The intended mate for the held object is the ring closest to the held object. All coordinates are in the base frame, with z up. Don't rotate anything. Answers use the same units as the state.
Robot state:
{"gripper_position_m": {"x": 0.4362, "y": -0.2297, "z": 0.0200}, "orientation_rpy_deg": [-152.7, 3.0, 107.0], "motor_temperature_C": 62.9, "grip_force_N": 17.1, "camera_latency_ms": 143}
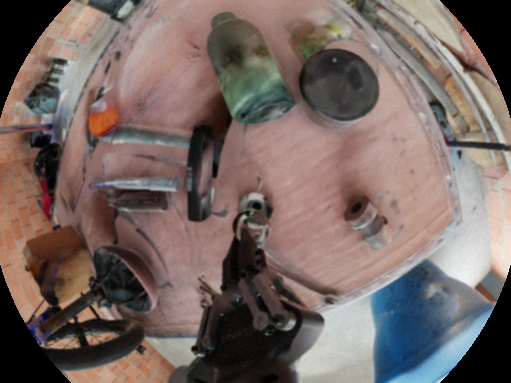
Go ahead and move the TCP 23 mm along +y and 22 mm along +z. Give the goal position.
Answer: {"x": 0.4362, "y": -0.2067, "z": 0.0420}
